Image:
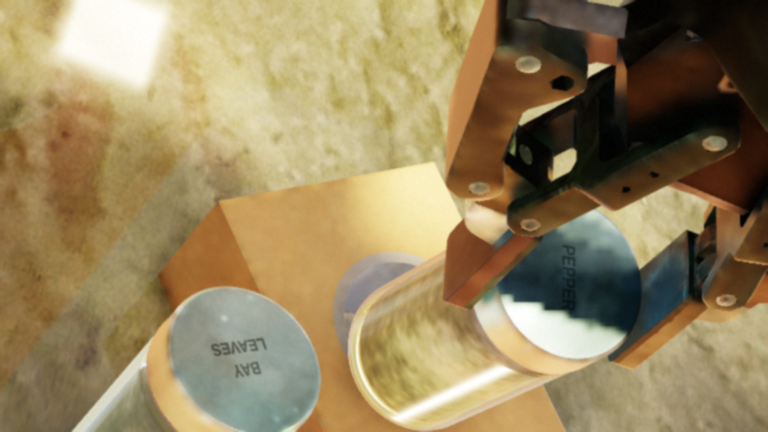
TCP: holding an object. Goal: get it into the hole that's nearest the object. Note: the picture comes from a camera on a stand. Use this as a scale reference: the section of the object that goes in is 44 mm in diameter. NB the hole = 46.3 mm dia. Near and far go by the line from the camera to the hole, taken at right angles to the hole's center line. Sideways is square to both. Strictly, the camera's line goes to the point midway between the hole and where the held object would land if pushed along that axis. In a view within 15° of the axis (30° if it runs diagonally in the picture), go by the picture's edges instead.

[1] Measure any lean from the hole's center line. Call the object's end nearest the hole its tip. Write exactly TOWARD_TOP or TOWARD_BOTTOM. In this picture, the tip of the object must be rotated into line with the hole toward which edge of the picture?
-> TOWARD_BOTTOM
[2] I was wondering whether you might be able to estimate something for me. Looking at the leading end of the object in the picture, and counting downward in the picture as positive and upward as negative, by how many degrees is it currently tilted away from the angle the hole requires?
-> -8°
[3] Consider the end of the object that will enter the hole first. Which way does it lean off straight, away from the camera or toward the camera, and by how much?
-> Away from the camera, 13°
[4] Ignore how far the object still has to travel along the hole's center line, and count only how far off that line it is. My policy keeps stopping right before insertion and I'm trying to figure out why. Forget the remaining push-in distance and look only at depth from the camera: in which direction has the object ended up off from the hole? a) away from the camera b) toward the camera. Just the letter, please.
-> b
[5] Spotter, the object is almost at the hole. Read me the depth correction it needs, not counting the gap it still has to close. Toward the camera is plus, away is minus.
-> -17.5 mm
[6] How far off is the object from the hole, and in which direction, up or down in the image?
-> 5.2 mm down
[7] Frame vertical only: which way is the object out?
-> Toward the bottom
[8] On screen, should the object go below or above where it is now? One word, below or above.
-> above
